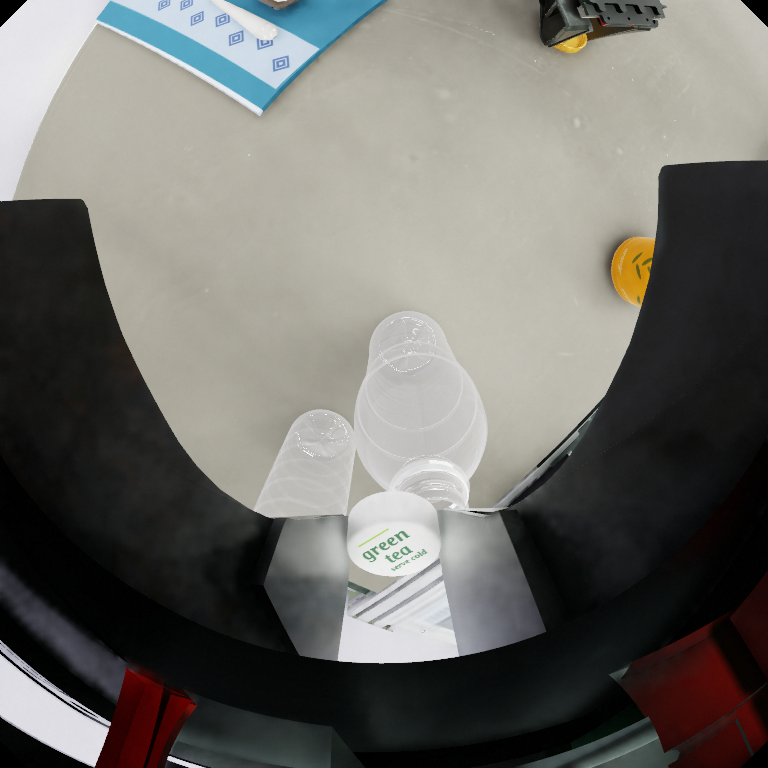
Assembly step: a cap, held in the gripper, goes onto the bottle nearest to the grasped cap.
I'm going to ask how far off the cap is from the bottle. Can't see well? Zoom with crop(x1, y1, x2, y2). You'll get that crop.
crop(260, 380, 500, 620)
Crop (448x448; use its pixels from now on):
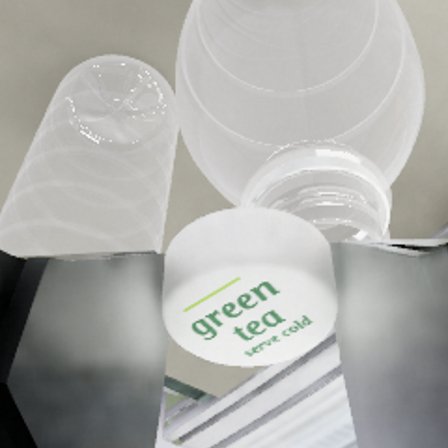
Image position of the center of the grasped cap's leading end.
(248, 267)
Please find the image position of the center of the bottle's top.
(323, 265)
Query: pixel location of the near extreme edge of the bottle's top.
(322, 217)
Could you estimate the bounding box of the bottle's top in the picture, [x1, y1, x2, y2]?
[260, 218, 387, 306]
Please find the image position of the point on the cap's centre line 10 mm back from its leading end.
(250, 309)
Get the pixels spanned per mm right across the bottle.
5.2
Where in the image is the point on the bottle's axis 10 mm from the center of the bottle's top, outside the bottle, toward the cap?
(328, 303)
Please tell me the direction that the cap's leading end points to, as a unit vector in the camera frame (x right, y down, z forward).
[-0.01, -0.42, 0.91]
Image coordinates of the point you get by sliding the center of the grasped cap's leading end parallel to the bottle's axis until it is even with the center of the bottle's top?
(248, 248)
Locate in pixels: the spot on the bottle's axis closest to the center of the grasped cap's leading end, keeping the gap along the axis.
(326, 284)
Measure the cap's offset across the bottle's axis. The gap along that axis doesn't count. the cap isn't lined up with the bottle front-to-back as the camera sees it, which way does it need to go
back, away from the camera
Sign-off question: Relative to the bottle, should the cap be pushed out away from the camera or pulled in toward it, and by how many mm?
Out away from the camera, 6.2 mm
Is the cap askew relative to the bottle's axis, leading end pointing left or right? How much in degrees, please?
1° left
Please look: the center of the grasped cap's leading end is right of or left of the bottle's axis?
Left
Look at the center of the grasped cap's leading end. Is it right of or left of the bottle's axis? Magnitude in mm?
14.0 mm left
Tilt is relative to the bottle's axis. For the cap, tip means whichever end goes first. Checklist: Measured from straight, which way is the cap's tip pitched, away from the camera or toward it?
The tip is pitched 2° toward the camera.
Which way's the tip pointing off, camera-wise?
Toward the camera.
